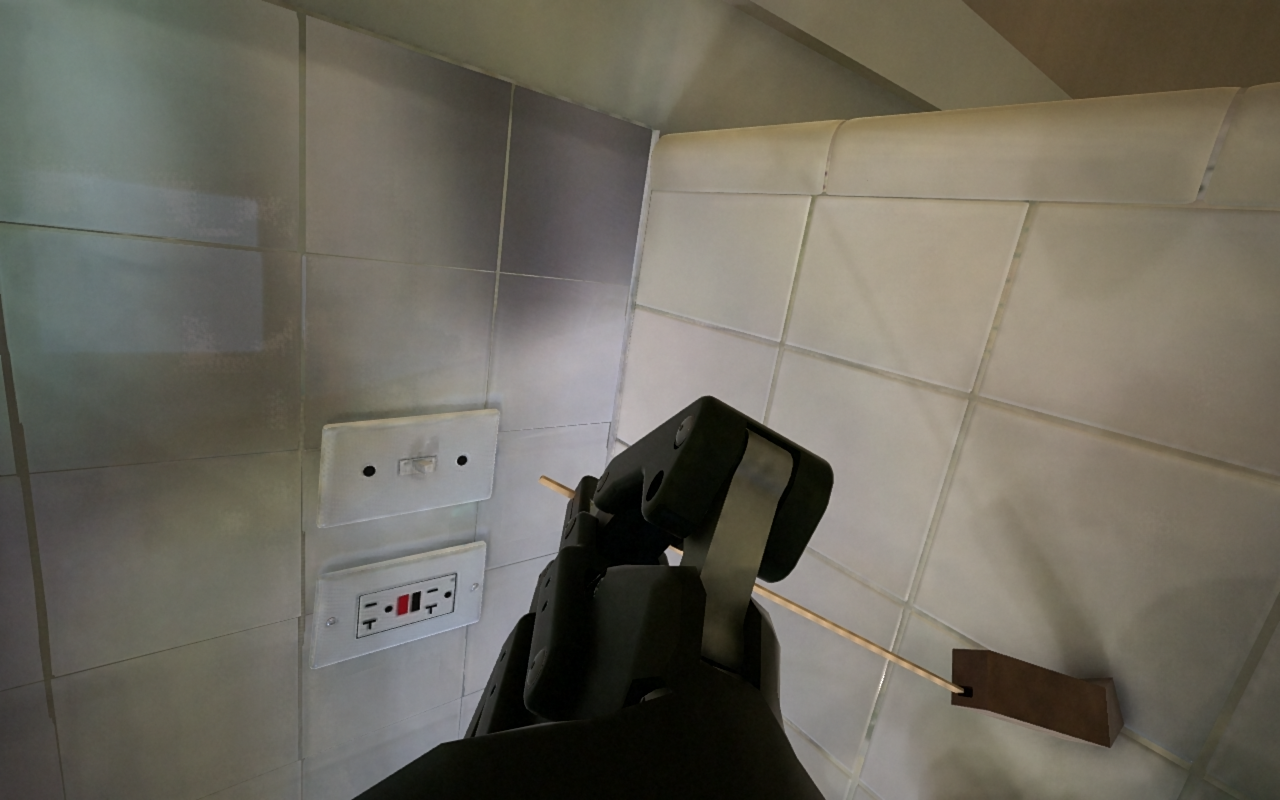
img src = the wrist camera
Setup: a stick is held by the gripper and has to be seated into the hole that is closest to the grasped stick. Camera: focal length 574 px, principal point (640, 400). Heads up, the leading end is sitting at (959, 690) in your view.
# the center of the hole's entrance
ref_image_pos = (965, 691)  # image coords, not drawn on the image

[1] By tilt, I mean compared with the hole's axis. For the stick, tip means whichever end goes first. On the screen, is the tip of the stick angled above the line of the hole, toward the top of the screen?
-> No
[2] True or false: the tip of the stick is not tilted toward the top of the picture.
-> True
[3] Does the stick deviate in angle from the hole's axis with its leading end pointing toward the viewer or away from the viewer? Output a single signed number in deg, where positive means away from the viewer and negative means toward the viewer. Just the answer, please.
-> 5
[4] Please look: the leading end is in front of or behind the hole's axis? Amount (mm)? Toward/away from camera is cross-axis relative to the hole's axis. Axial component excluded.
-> 0 mm
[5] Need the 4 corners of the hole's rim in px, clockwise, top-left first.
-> (957, 685), (972, 686), (972, 697), (957, 695)
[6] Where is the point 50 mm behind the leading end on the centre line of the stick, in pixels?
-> (855, 638)
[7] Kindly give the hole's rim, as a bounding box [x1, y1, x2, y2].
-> [957, 685, 972, 697]
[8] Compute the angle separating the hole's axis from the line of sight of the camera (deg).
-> 48 degrees
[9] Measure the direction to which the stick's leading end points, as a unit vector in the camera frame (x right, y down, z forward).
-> [0.86, 0.48, 0.18]
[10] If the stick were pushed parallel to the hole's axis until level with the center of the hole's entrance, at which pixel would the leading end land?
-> (965, 692)
